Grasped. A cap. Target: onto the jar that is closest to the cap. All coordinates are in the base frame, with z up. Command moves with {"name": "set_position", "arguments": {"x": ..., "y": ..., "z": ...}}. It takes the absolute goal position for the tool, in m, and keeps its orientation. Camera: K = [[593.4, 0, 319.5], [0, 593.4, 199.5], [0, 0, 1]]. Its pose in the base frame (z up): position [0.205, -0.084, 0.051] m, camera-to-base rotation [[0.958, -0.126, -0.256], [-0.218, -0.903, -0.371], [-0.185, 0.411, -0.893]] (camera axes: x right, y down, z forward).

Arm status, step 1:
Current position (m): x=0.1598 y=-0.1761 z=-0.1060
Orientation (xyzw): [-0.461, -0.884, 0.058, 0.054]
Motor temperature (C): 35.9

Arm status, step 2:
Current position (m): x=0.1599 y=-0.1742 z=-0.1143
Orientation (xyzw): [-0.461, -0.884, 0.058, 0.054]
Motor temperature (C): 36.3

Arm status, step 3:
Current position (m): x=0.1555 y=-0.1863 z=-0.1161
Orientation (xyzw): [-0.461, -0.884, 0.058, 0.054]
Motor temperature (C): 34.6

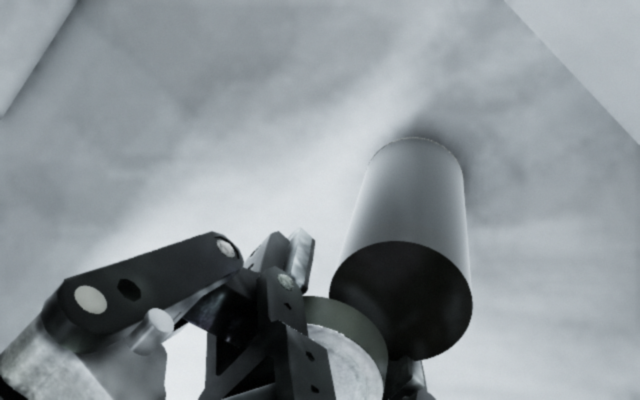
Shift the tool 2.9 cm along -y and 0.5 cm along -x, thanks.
{"name": "set_position", "arguments": {"x": 0.1505, "y": -0.2153, "z": -0.1161}}
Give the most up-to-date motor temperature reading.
34.6 C
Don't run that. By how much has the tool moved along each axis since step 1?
x=-0.0043 y=-0.0102 z=-0.0101
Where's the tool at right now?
x=0.1555 y=-0.1863 z=-0.1161
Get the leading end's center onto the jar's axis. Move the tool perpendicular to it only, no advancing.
{"name": "set_position", "arguments": {"x": 0.1809, "y": -0.1744, "z": -0.1161}}
